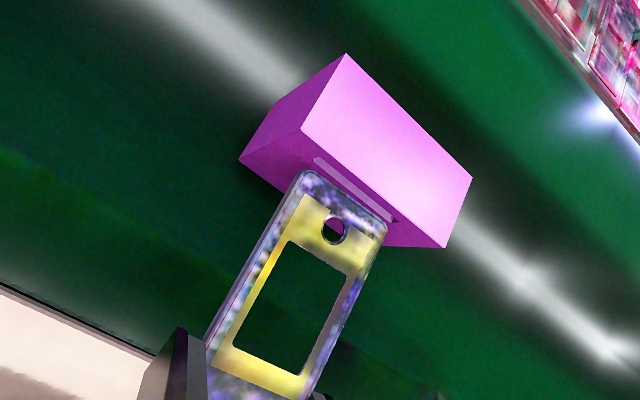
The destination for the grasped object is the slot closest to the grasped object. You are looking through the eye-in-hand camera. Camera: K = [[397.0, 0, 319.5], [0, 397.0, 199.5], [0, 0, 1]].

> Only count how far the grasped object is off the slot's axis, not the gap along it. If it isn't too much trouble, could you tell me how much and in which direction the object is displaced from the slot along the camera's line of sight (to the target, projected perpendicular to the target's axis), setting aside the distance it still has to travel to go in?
3 mm toward the camera
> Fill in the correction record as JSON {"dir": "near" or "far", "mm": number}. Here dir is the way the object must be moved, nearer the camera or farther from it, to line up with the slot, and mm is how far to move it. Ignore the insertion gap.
{"dir": "far", "mm": 3}
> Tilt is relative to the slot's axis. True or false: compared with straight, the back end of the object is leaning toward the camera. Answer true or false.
false
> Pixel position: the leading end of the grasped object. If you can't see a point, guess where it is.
[348, 196]
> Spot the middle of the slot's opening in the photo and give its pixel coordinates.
[357, 192]
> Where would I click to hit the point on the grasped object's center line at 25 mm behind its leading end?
[323, 245]
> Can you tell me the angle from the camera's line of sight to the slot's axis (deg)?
67°
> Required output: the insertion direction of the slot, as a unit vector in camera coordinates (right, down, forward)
[0.45, -0.83, 0.34]
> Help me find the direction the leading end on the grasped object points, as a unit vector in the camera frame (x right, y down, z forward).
[0.45, -0.85, 0.28]
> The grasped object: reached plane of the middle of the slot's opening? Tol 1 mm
No
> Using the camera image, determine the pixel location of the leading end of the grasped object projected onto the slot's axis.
[352, 202]
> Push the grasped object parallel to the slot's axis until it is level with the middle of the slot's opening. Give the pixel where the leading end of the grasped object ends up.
[353, 186]
